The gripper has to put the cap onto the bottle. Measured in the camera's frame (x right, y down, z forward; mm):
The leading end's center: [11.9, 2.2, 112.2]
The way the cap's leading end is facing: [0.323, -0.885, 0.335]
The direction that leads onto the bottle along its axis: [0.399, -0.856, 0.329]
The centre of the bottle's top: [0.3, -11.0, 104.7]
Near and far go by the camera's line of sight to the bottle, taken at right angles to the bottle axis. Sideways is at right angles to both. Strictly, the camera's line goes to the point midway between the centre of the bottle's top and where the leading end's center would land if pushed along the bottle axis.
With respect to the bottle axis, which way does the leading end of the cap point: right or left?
Left
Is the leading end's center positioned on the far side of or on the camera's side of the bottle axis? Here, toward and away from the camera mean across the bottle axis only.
Far side
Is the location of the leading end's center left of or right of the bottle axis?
Right
